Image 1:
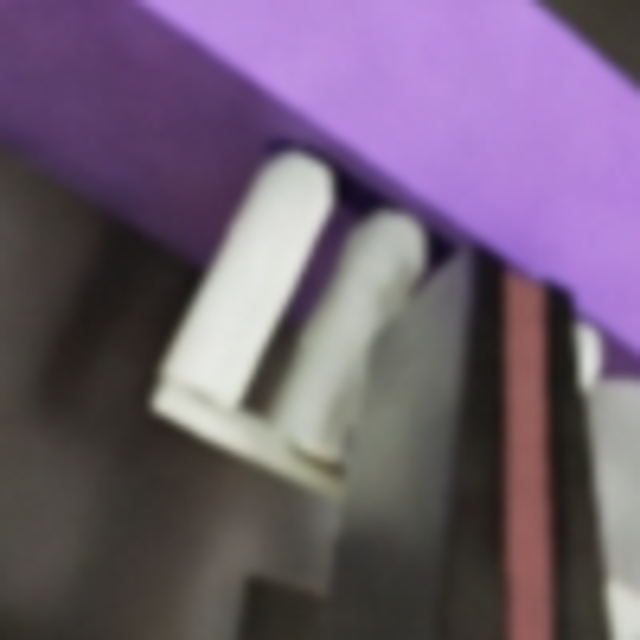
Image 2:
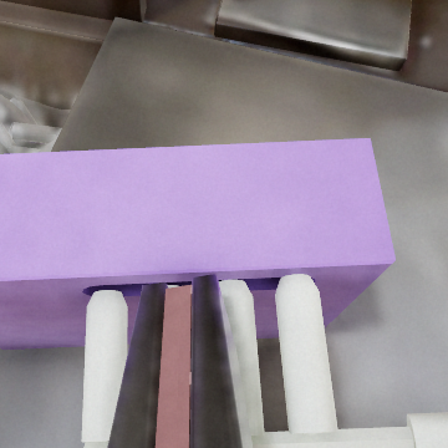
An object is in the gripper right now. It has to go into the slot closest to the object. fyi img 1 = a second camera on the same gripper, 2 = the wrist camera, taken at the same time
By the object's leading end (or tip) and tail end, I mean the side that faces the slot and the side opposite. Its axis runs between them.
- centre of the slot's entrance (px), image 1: (428, 245)
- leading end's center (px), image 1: (445, 250)
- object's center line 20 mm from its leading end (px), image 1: (374, 405)
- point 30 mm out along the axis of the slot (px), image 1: (325, 478)
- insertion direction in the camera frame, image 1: [0.38, -0.89, 0.25]
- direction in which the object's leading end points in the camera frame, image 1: [0.38, -0.89, 0.26]
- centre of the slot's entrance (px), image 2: (199, 287)
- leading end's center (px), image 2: (198, 285)
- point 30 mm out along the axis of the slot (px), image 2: (207, 445)
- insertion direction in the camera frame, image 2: [-0.04, -0.89, 0.45]
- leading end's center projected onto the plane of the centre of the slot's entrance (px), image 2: (198, 282)
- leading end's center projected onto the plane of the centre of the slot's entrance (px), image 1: (447, 245)

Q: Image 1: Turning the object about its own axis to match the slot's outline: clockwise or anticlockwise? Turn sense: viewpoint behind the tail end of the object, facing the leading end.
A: clockwise

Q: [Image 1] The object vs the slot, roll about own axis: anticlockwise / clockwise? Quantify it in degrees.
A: 11° anticlockwise

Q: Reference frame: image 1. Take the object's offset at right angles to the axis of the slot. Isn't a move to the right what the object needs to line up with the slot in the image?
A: No

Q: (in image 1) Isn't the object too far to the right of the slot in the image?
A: Yes

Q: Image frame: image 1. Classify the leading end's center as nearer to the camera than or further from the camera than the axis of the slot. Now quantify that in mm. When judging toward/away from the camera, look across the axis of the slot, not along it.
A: 3.1 mm nearer

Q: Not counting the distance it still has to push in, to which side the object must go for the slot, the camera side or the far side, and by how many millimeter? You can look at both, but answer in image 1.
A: To the far side, 3.1 mm.

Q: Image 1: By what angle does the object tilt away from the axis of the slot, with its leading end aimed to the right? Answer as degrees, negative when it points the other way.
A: 1

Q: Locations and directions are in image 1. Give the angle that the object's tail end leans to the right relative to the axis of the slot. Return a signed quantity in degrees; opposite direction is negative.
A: -1

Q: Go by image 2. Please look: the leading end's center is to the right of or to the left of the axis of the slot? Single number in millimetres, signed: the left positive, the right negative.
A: 0.0
